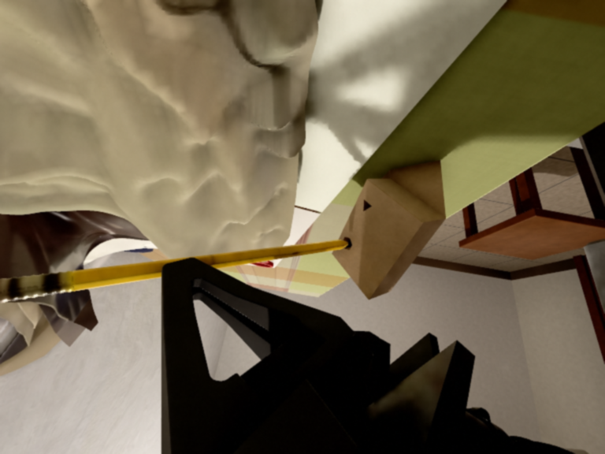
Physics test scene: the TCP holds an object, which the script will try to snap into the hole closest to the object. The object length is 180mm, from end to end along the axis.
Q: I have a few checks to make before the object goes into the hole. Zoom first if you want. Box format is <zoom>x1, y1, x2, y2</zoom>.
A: <zoom>290, 190, 390, 290</zoom>
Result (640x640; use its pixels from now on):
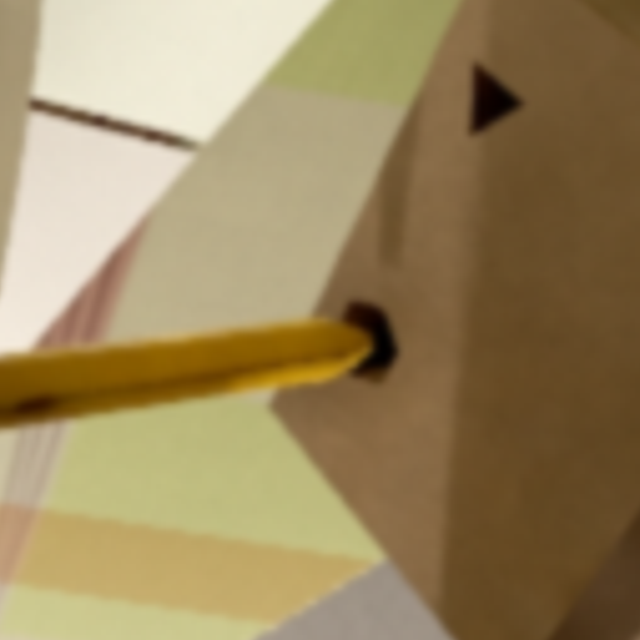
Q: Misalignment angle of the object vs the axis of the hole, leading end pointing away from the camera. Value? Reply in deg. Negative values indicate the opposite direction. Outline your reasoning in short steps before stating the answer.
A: Leading end at (365, 341)
50 mm back along its center line: (63, 383)
If it were straight, that would be at (27, 405)
The difference has a component of 34.4 px nearer to the camera
At about 4.67 px/mm, that's 34.4 / 4.67 = 7.4 mm
Its tail end leans asin(7.4 / 50) = 9° that way, so its leading end points further from the camera
So: 9
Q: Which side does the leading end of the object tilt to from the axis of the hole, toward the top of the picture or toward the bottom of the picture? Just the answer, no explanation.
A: Down
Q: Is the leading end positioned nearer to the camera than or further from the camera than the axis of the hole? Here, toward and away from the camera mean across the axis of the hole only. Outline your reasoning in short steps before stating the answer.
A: Leading end at (365, 341), hole at (366, 341)
Gap along the axis ≈ 1.9 mm
Pushed straight in, it lands at (376, 339)
Its miss has a component of 10.7 px nearer to the camera
Scale that way ≈ 5.33 px/mm
Offset = 10.7 / 5.33 = 2.0 mm
So: Nearer
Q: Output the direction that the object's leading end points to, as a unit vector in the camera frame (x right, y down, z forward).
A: [0.76, -0.04, 0.65]
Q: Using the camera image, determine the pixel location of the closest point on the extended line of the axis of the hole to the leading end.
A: (355, 343)
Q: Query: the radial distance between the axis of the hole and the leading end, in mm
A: 2.0 mm
